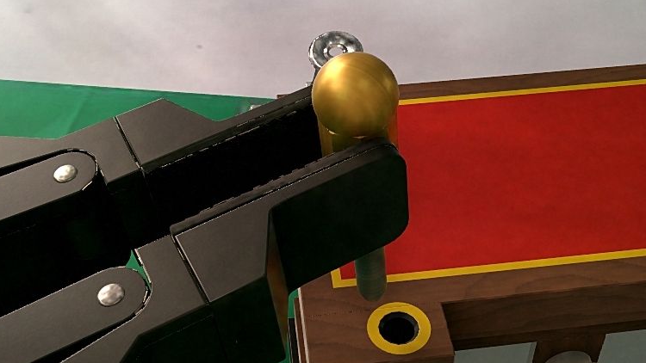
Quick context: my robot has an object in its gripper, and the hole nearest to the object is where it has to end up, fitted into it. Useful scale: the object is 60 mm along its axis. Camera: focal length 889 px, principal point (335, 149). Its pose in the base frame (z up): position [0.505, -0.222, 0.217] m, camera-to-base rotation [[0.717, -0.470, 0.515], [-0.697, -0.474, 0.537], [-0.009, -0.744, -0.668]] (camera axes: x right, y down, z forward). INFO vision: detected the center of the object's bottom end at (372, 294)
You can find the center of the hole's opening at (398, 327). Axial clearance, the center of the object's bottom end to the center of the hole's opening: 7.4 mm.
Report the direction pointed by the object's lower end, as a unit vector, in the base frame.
[0.08, -0.02, -1.00]

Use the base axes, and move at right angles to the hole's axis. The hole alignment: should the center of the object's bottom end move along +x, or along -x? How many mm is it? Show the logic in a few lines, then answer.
Move right ≈ 5.6 mm, along [0.66, -0.75, 0.00]
Move farther from the camera ≈ -2.3 mm, along [0.75, 0.66, 0.00]
x: 5.6 × 0.66 + -2.3 × 0.75 = 2.0 mm
Final answer: +x, 2.0 mm

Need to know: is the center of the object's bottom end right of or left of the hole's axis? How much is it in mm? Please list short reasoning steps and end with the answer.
Lower end at (372, 294), hole at (398, 327)
Gap along the axis ≈ 7.4 mm
Pushed straight in, it lands at (372, 316)
Its miss has a component of 27.3 px left
Scale that way ≈ 4.88 px/mm
Offset = 27.3 / 4.88 = 5.6 mm
Final answer: left, 5.6 mm

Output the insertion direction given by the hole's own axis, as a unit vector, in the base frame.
[0.00, 0.00, -1.00]

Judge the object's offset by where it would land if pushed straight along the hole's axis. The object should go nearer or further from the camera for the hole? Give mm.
Nearer, 2.3 mm.

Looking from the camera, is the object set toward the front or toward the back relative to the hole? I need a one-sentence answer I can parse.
It is set toward the back.

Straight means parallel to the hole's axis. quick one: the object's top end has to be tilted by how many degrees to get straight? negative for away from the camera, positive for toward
-3°

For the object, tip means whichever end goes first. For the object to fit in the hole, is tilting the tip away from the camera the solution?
No

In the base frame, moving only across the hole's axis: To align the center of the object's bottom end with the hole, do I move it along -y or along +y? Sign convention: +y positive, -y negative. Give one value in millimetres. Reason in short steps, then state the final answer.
Move right ≈ 5.6 mm, along [0.66, -0.75, 0.00]
Move farther from the camera ≈ -2.3 mm, along [0.75, 0.66, 0.00]
y: 5.6 × -0.75 + -2.3 × 0.66 = -5.7 mm
Final answer: -5.7

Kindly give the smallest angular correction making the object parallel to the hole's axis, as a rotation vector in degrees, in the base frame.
[1, 5, 0]
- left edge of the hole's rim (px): (380, 326)
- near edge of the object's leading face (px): (372, 304)
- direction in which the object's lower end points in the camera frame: [0.08, 0.71, 0.70]
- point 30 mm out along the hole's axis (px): (405, 226)
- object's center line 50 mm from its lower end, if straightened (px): (378, 99)
